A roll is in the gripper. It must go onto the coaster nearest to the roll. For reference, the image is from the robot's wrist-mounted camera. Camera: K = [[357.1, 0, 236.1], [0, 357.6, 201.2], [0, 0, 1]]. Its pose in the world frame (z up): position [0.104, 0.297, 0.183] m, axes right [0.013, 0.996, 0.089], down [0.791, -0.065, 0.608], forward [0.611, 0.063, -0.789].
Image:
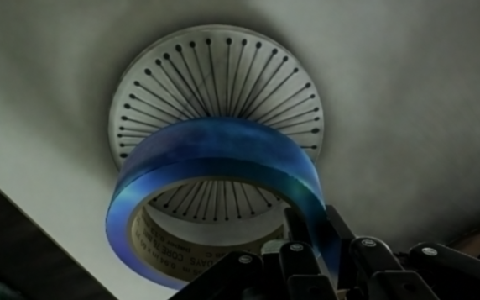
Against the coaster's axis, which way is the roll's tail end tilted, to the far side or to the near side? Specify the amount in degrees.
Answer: Far side, 10°
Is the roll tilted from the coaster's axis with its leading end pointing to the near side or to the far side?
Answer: Near side
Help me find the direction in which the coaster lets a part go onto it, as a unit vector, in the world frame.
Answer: [0.00, 0.00, -1.00]
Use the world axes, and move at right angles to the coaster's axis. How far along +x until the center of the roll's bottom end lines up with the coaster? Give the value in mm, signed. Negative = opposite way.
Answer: -23.3
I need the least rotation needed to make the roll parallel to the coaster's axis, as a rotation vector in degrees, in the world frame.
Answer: [-4, -10, 0]
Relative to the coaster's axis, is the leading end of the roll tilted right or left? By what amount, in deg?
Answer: Right, 5°
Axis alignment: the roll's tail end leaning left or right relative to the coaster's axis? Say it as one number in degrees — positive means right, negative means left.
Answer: -5
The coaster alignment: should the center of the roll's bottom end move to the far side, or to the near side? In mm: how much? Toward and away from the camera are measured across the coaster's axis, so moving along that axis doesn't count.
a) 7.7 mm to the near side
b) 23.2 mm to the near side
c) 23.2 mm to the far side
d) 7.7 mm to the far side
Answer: b
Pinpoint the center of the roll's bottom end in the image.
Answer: x=219, y=200
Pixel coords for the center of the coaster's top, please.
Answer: x=218, y=144
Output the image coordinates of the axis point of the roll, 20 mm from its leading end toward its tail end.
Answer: x=218, y=233
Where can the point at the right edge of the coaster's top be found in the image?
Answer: x=324, y=135
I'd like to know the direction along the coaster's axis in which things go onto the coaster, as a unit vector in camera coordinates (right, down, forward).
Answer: [-0.09, -0.61, 0.79]
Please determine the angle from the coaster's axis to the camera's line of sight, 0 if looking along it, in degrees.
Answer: 29°
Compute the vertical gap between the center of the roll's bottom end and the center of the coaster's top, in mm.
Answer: 13.8 mm
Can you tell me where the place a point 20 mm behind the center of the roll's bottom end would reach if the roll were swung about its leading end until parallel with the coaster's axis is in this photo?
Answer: x=221, y=228
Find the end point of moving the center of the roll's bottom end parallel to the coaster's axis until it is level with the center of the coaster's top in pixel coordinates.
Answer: x=217, y=184
